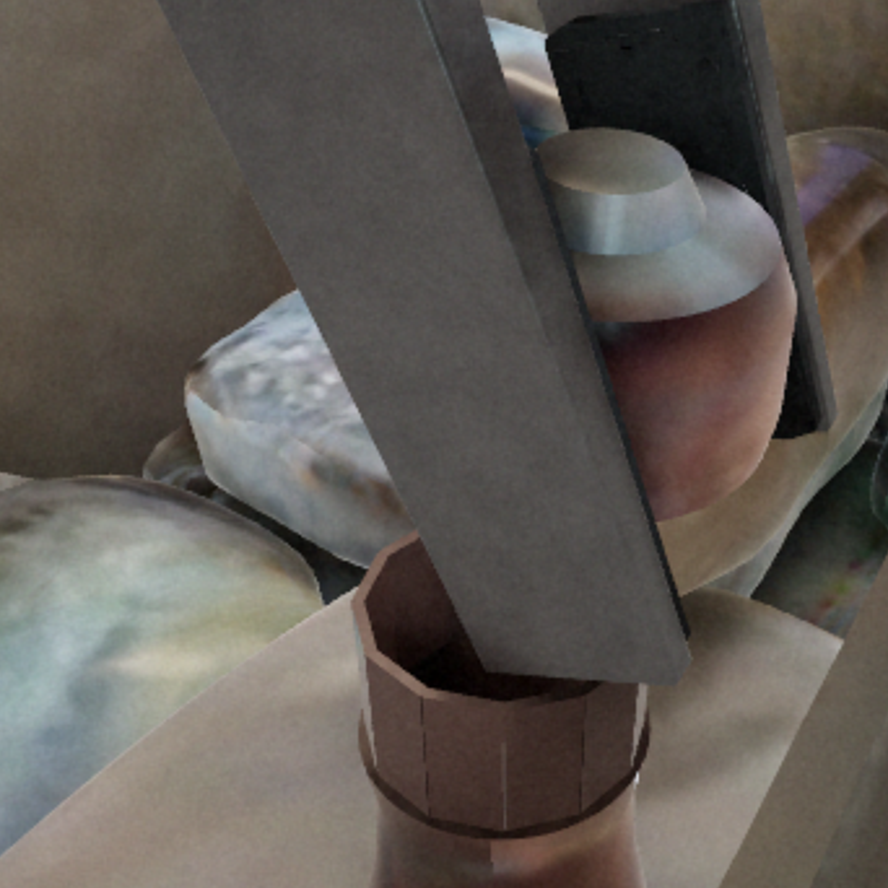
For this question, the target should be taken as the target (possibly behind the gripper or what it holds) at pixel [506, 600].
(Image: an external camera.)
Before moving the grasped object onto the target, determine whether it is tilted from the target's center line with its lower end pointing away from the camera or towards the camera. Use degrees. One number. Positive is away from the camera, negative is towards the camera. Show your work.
If it were straight, the grasped object would be seen about 56° from end-on
It's seen about 55° from end-on
Its top leans 56 - 55 = 1° towards the camera, so its lower end points away from the camera
So: 1
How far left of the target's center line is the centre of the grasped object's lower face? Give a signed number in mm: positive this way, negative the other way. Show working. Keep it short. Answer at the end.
Lower end at (599, 417), target at (506, 600)
Gap along the axis ≈ 18.7 mm
Pushed straight on, it lands at (593, 544)
Its miss has a component of 85.0 px right
Scale that way ≈ 8.44 px/mm
Offset = 85.0 / 8.44 = 10.1 mm
So: -10.1
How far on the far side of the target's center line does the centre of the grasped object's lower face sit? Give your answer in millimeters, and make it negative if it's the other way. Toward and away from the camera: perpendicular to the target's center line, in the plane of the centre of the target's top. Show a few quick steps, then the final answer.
Lower end at (599, 417), target at (506, 600)
Gap along the axis ≈ 18.7 mm
Pushed straight on, it lands at (593, 544)
Its miss has a component of 58.3 px away from the camera
Scale that way ≈ 5.5 px/mm
Offset = 58.3 / 5.5 = 10.6 mm
So: 10.6
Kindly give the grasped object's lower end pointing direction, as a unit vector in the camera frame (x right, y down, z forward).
[-0.08, 0.74, 0.67]
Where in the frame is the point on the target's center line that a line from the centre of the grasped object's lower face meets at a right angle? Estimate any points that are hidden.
(505, 470)
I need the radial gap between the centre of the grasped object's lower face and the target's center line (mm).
14.6 mm
